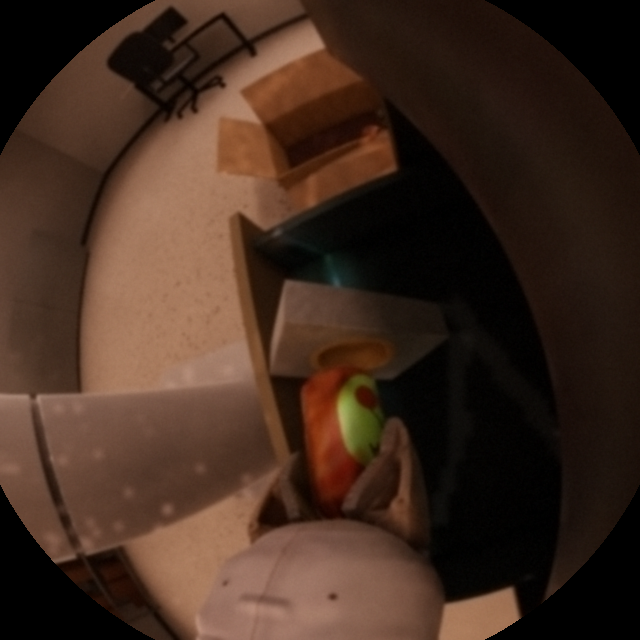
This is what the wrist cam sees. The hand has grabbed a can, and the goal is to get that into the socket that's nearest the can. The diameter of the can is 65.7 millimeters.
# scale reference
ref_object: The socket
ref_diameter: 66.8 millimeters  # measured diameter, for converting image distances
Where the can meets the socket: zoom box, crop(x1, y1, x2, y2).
crop(180, 300, 420, 540)
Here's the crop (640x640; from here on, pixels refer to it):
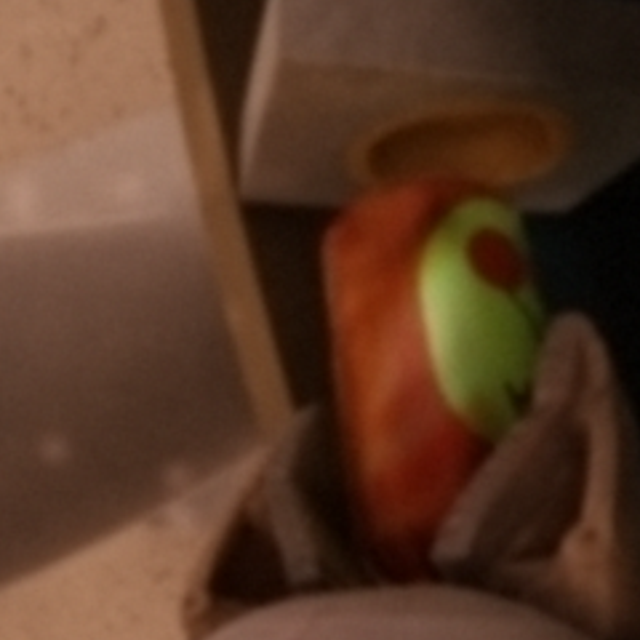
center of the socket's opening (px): (462, 156)
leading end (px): (417, 213)
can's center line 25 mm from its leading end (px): (429, 278)
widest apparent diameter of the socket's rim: 194 px
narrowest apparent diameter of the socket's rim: 78 px
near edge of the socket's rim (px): (461, 111)
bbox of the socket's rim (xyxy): [364, 110, 558, 191]
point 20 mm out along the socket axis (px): (468, 211)
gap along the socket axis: 17.4 mm
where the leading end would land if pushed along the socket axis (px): (413, 166)

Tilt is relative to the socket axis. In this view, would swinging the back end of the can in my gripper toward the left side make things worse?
No

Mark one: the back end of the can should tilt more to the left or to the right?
left

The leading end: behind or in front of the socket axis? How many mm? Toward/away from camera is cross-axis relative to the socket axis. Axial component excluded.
Can't tell exactly from this view: probably between 1.0 mm behind and 11.0 mm behind. I'd look again from closer, or from another side.

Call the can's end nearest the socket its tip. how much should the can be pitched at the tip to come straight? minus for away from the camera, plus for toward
+12°

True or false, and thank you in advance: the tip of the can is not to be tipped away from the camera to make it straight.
True
